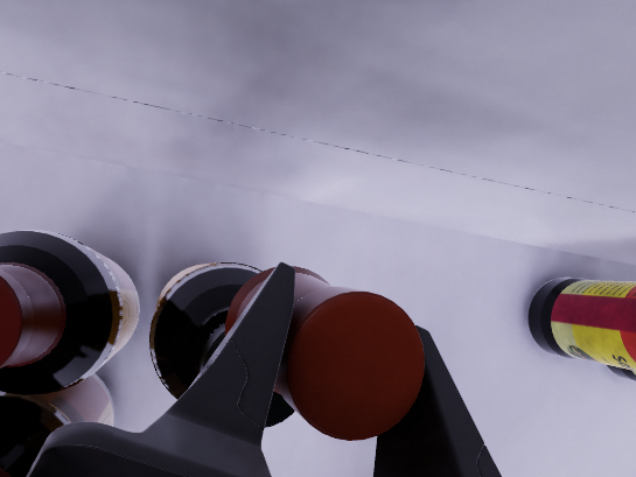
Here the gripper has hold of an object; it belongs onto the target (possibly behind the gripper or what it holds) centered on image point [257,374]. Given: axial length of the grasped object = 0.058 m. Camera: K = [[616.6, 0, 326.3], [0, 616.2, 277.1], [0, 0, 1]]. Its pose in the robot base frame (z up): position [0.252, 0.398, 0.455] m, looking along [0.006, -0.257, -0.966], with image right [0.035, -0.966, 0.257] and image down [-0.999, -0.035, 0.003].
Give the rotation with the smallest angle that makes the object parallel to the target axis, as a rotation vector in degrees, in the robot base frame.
[-5, 2, 0]

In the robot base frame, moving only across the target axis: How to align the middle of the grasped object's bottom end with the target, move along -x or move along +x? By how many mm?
14.2 mm -x

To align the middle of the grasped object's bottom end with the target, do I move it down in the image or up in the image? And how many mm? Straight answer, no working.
13.9 mm down

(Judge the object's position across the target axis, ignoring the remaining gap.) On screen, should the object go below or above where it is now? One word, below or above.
below

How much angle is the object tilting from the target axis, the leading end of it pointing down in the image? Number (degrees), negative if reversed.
-3

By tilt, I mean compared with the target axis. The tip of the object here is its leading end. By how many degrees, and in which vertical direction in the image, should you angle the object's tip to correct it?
3° down

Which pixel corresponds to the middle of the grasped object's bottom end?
[287, 329]

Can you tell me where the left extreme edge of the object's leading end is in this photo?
[223, 331]

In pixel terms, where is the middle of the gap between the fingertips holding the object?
[337, 304]

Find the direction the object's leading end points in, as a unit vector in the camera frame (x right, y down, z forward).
[-0.34, -0.05, 0.94]

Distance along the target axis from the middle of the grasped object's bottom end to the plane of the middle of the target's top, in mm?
Hard to tell from nearly end-on: roughly 0 to 20 mm. A side view would help.

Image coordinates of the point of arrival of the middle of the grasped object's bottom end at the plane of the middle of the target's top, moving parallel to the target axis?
[285, 328]
